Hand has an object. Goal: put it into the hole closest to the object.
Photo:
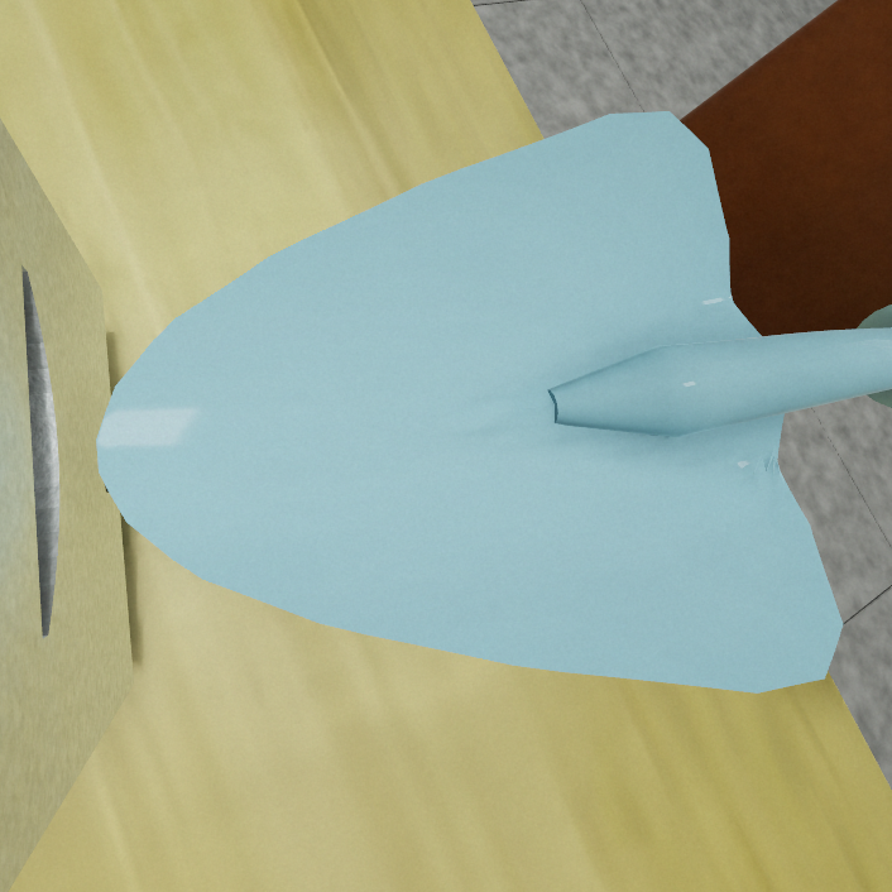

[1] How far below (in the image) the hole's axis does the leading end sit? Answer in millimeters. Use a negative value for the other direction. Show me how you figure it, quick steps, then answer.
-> Leading end at (98, 457), hole at (45, 446)
Gap along the axis ≈ 7.5 mm
Pushed straight in, it lands at (41, 463)
Its miss has a component of 16.3 px down in the image
Scale that way ≈ 7.48 px/mm
Offset = 16.3 / 7.48 = 2.2 mm
Final answer: 2.2
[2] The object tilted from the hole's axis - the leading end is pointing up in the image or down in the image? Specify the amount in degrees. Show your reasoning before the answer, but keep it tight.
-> Leading end at (98, 457)
50 mm back along its center line: (468, 412)
If it were straight, that would be at (469, 414)
The difference has a component of 1.6 px up in the image
At about 7.4 px/mm, that's 1.6 / 7.4 = 0.2 mm
Its tail end leans asin(0.2 / 50) = 0° that way
Final answer: 0 degrees
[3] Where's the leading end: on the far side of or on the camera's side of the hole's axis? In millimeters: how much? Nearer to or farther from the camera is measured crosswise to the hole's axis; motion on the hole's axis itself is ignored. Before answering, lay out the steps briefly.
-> Leading end at (98, 457), hole at (45, 446)
Gap along the axis ≈ 7.5 mm
Pushed straight in, it lands at (41, 463)
Its miss has a component of 6.2 px towards the camera
Scale that way ≈ 2.44 px/mm
Offset = 6.2 / 2.44 = 2.5 mm
Final answer: Camera's side, 2.5 mm
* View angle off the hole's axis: 72 degrees
